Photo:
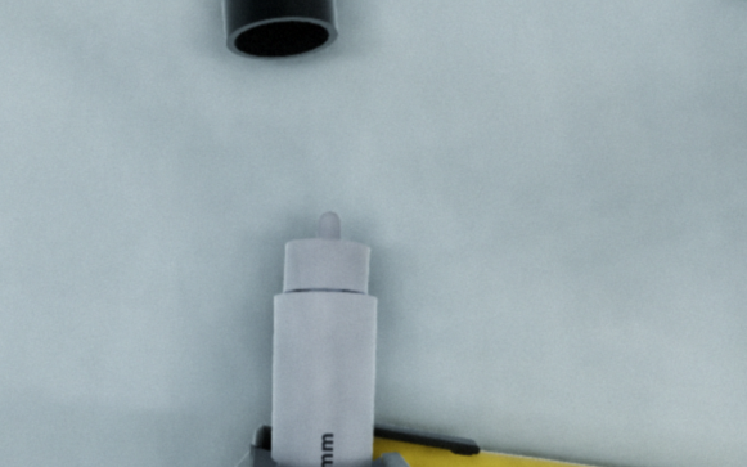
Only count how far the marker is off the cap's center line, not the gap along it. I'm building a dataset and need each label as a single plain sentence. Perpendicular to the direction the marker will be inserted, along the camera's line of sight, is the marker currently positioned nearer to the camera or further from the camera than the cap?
It is positioned further from the camera.
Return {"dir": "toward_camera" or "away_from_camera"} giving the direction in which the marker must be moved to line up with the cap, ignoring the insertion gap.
{"dir": "toward_camera"}
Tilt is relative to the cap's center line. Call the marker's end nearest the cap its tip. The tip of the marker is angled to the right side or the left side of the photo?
It is angled to the right side.
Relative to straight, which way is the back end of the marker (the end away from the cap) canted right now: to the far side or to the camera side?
Camera side
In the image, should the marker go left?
Yes
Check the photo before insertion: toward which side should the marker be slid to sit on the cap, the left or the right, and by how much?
The left, 4.9 mm
